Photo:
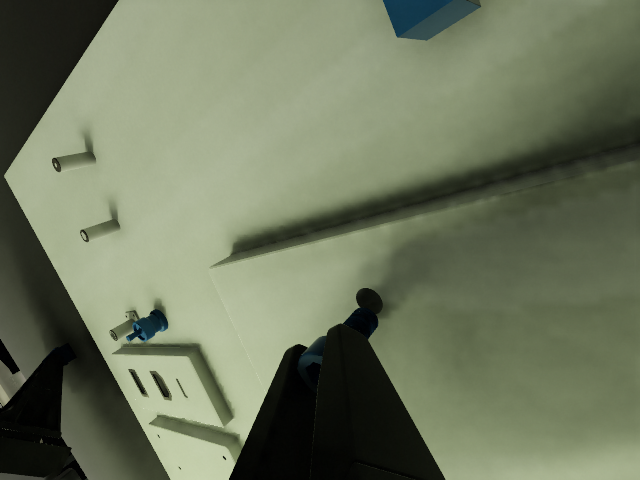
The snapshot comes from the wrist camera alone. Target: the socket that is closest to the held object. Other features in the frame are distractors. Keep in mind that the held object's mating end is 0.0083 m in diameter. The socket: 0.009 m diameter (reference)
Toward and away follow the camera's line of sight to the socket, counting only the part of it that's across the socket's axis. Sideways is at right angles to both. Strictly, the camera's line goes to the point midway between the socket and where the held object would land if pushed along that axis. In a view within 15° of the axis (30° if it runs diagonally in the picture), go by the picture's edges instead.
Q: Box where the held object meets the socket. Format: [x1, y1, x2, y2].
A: [330, 260, 430, 360]
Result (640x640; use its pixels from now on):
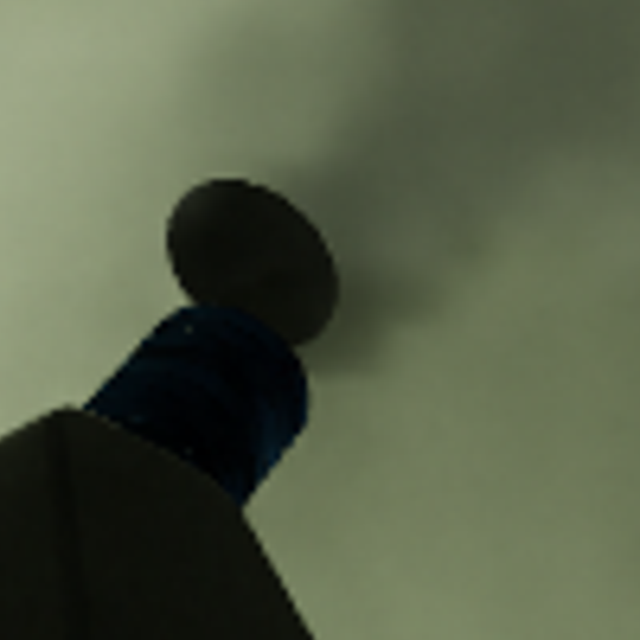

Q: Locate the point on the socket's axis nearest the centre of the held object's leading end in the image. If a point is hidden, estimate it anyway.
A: [216, 301]

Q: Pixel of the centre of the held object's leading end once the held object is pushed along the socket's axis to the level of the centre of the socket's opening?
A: [263, 338]

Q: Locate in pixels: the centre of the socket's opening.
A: [249, 265]

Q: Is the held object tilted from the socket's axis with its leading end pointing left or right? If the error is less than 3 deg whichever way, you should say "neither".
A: neither

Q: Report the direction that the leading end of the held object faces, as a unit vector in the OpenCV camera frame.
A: [0.51, -0.32, 0.80]

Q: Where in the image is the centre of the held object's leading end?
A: [230, 375]

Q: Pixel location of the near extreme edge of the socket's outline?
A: [297, 211]

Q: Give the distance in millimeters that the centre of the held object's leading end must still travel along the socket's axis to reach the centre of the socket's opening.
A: 3.5 mm

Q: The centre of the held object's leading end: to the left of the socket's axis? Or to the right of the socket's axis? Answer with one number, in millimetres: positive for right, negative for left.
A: 2.8

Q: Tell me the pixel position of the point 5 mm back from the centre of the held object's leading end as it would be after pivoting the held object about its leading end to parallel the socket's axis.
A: [180, 432]

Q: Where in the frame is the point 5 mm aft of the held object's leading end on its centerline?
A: [186, 429]

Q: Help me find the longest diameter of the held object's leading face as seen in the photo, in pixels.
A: 178 px

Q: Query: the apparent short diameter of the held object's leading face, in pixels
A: 134 px

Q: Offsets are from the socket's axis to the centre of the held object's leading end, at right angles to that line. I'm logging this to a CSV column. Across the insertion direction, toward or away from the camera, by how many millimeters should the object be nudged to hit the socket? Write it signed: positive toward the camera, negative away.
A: 2.9

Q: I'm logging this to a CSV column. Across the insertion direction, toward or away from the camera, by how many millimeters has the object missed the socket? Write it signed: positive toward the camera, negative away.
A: -2.9
